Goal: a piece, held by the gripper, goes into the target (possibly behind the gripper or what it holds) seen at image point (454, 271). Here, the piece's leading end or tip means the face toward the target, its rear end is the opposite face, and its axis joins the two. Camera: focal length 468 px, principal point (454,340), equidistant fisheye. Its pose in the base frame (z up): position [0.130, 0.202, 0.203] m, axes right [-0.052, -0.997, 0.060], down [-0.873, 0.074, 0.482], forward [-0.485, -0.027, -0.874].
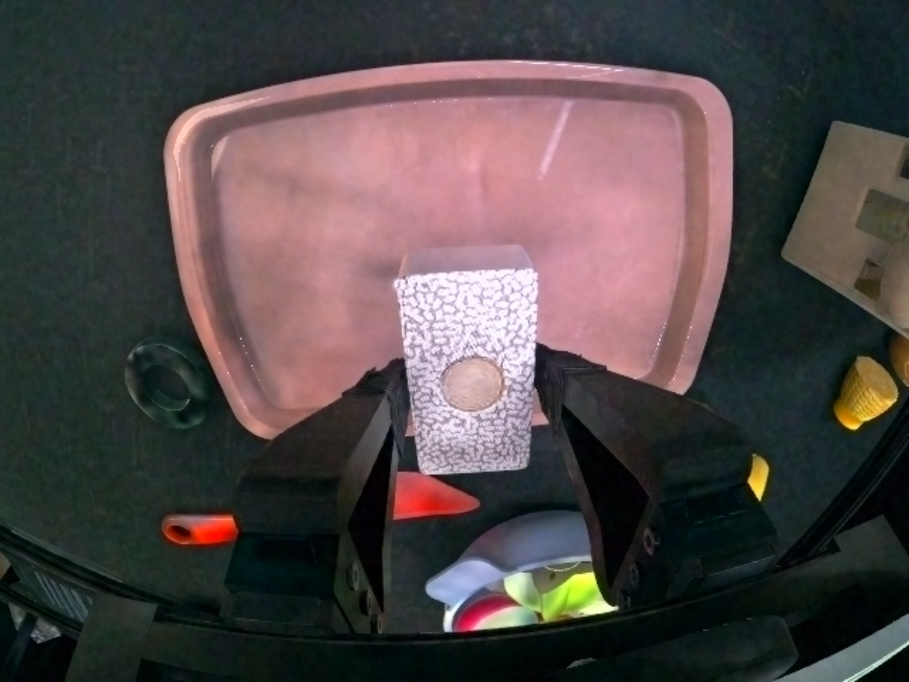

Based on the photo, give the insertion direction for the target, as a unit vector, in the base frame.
[0.00, 0.00, -1.00]
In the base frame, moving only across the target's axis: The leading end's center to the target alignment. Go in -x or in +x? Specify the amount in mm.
+x, 15.7 mm
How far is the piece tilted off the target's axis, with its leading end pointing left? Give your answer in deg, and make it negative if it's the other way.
-2
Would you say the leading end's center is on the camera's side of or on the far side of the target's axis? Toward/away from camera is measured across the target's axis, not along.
Far side
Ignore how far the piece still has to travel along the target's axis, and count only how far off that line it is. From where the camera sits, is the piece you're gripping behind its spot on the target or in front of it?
Behind
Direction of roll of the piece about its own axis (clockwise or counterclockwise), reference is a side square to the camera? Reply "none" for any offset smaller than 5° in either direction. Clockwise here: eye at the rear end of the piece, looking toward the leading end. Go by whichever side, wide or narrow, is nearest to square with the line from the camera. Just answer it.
none
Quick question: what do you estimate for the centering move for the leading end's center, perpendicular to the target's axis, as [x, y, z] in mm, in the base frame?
[15.7, 1.8, 0.0]
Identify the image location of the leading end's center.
(468,350)
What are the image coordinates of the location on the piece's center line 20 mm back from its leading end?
(472,384)
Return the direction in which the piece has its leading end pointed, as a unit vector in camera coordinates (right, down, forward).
[-0.03, -0.48, 0.87]
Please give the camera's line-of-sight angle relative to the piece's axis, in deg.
30°
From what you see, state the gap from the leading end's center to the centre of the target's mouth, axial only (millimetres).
31.3 mm
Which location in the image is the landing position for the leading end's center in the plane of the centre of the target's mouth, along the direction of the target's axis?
(461,309)
